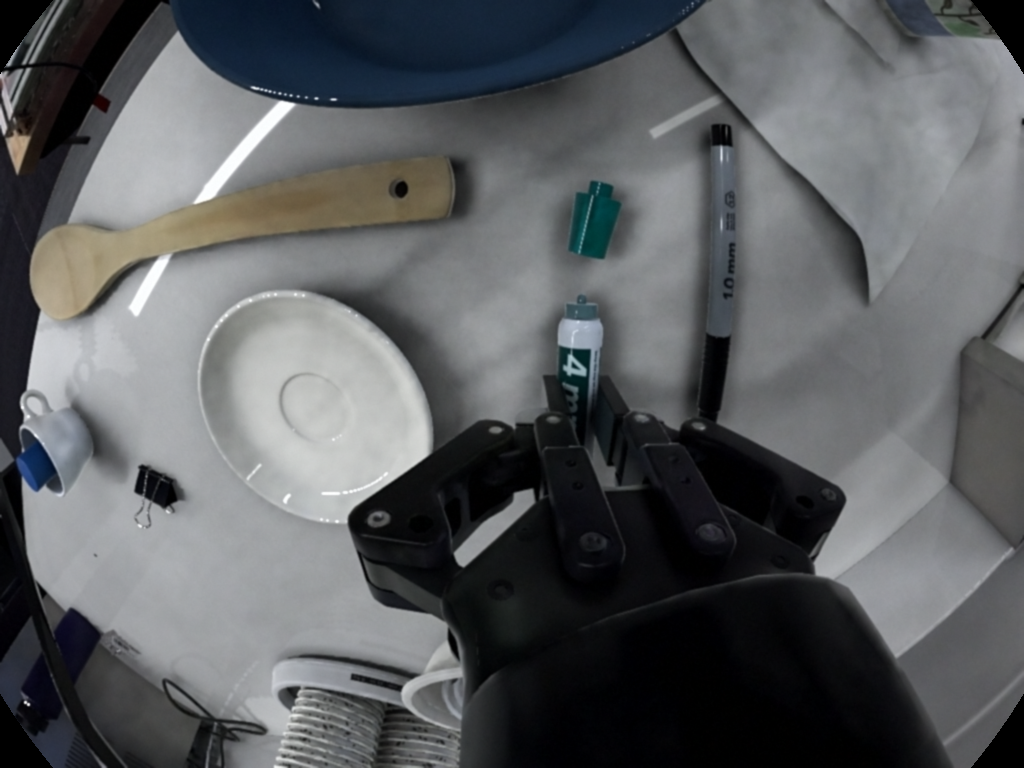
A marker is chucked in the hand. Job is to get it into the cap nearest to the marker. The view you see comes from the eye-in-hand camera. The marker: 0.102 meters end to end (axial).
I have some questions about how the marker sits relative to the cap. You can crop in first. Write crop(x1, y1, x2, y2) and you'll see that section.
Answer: crop(500, 200, 690, 390)
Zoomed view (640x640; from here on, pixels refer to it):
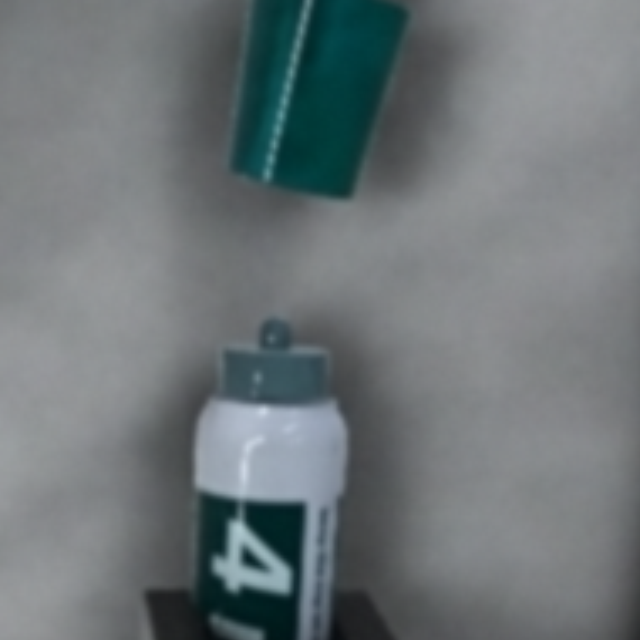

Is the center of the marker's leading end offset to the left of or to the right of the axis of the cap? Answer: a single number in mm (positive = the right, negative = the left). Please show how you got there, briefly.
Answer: Leading end at (276, 316), cap at (290, 183)
Gap along the axis ≈ 15.4 mm
Pushed straight in, it lands at (307, 187)
Its miss has a component of 17.4 px to the right
Scale that way ≈ 8.93 px/mm
Offset = 17.4 / 8.93 = 1.9 mm
Final answer: 1.9

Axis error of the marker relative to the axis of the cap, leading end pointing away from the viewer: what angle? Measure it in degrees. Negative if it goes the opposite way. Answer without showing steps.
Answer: 7

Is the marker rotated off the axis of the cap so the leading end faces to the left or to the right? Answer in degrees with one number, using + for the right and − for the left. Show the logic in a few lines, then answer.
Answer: Leading end at (276, 316)
30 mm back along its center line: (264, 569)
If it were straight, that would be at (216, 553)
The difference has a component of 49.8 px to the right
At about 8.3 px/mm, that's 49.8 / 8.3 = 6.0 mm
Its tail end leans asin(6.0 / 30) = 12° that way, so its leading end points to the left
Final answer: -12

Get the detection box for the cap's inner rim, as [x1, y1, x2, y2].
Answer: [233, 169, 347, 199]

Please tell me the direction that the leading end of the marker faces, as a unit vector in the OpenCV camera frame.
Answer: [0.01, -0.96, -0.28]

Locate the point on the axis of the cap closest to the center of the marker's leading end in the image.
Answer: (259, 313)
